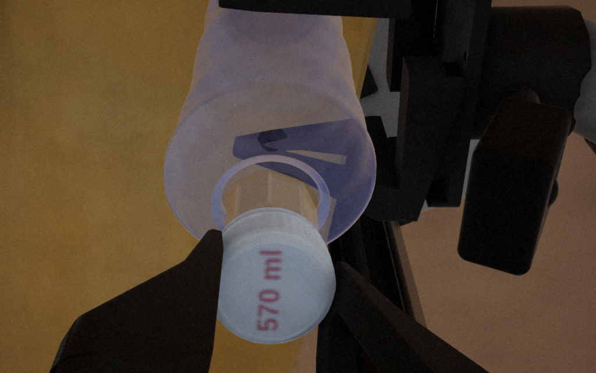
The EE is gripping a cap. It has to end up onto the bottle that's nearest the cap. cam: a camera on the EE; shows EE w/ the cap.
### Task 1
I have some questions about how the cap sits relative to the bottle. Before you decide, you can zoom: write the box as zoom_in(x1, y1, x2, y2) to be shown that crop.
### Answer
zoom_in(180, 163, 390, 373)
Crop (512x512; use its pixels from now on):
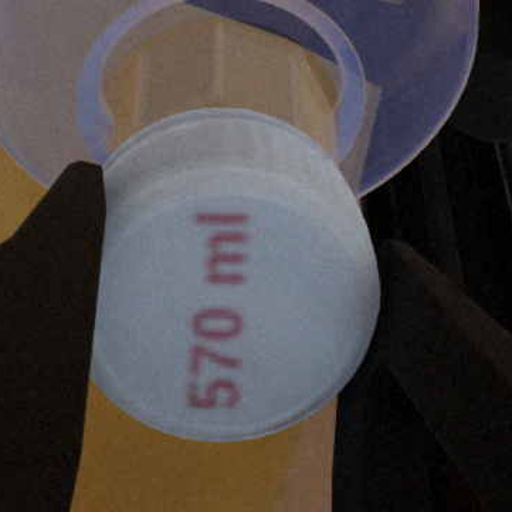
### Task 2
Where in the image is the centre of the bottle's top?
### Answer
[221, 188]
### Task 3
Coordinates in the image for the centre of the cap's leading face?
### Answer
[218, 234]
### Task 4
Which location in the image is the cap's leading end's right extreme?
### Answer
[356, 232]
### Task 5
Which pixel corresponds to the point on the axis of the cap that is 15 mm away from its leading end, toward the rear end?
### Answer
[224, 297]
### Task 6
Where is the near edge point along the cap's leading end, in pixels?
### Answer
[218, 104]
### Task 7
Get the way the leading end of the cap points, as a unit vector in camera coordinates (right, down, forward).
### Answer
[-0.08, -0.34, 0.94]
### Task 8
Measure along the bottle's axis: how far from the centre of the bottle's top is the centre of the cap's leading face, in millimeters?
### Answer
6.2 mm
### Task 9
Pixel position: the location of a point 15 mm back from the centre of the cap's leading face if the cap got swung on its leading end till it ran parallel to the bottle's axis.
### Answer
[216, 325]
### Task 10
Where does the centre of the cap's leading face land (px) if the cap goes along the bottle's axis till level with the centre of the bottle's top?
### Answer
[219, 200]
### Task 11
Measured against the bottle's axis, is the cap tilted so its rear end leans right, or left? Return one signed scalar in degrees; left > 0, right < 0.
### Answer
-3
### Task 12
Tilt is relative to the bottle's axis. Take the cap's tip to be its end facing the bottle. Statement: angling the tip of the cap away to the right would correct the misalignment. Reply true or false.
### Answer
true
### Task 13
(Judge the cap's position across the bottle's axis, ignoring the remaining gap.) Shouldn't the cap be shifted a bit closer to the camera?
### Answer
Yes
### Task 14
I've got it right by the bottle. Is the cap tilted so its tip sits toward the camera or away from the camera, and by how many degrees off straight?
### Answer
Tip away from the camera, 14°
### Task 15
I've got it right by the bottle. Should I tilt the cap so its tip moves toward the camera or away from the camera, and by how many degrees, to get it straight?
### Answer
Tip toward the camera, 14°
